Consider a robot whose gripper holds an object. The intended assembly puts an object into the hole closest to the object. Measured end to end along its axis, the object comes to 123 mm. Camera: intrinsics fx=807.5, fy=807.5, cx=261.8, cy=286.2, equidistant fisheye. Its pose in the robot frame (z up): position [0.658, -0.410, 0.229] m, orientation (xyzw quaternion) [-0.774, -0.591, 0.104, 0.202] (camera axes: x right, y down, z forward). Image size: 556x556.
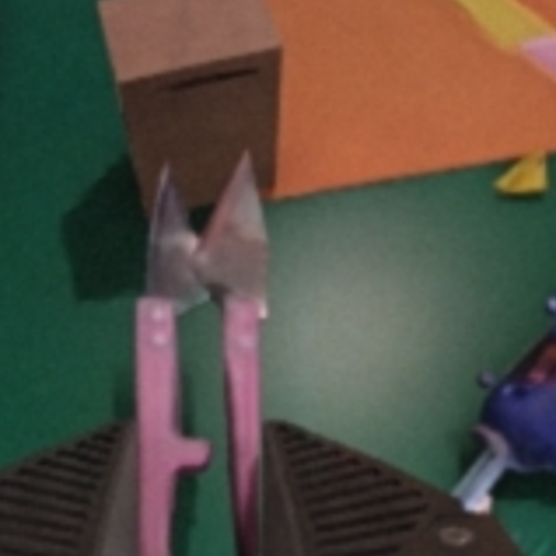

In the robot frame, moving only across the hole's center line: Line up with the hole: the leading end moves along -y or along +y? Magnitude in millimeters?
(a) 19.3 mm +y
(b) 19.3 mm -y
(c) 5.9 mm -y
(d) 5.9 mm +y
d

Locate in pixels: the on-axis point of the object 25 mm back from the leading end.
(207, 236)

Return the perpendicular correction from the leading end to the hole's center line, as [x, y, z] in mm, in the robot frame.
[0.0, 5.9, -1.8]

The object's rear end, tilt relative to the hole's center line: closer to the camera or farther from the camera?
Closer

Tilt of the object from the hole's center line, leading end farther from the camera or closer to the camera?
Farther

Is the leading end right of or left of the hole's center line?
Left

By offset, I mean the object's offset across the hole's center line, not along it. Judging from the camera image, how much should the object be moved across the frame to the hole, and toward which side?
5.4 mm toward the right

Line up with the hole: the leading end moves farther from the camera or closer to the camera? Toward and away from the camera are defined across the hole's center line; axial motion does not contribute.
Farther

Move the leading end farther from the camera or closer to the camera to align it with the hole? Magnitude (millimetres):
2.9 mm farther

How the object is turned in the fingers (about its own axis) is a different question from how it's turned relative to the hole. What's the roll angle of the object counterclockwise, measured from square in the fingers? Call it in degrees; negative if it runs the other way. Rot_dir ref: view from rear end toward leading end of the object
5.8

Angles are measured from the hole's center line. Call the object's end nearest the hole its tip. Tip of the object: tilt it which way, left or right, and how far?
12.7° to the left

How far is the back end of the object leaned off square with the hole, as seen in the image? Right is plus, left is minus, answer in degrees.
-12.7°

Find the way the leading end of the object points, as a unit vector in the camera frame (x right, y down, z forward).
[-0.04, -0.85, 0.52]

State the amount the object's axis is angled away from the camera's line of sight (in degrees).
48.9

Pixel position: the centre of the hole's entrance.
(206, 79)

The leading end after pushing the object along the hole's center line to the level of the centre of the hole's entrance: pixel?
(184, 79)

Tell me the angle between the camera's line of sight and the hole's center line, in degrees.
51.2

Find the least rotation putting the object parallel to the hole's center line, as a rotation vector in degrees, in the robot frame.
[0, 6, 14]

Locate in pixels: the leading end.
(207, 153)
